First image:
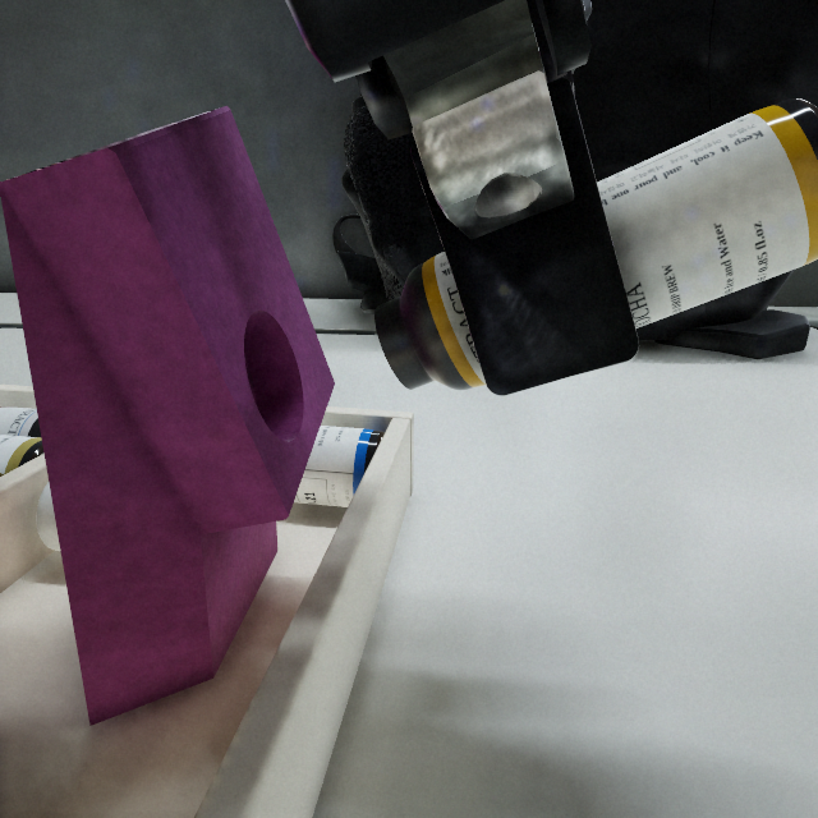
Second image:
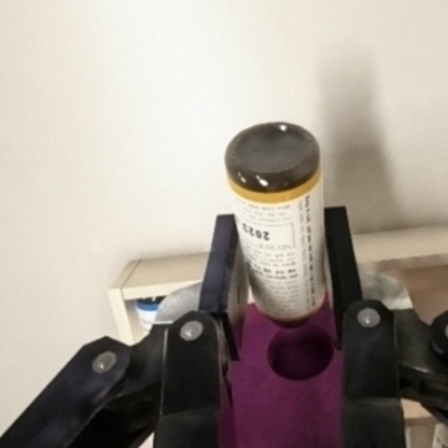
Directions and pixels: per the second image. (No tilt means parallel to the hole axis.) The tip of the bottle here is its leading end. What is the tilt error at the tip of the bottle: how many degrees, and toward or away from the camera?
11° away from the camera
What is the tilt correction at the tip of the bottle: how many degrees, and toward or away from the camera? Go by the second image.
11° toward the camera
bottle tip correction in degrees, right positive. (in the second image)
2
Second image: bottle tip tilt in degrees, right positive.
-2
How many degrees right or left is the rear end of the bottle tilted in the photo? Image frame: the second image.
2° right.
